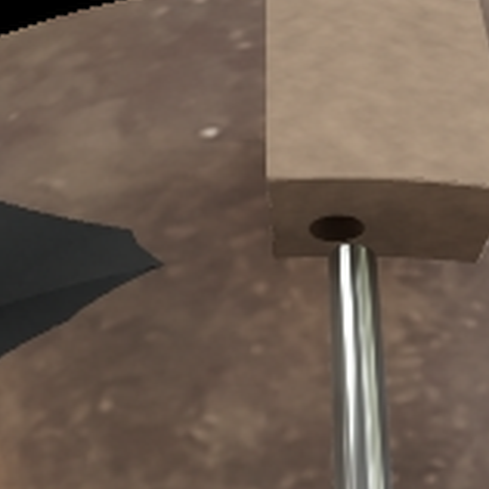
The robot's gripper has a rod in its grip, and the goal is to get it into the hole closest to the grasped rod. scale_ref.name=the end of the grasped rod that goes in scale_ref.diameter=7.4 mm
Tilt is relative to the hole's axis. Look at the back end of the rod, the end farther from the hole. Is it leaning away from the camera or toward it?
Toward it
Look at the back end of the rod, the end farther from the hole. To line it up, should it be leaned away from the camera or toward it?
Away
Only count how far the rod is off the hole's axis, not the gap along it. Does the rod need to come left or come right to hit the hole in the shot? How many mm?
Left, 2.1 mm
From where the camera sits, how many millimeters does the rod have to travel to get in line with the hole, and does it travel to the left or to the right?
2.1 mm, to the left
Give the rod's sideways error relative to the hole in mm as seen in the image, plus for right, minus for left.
+2.1 mm
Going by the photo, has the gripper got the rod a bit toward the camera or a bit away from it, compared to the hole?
A bit toward the camera, 1.6 mm.
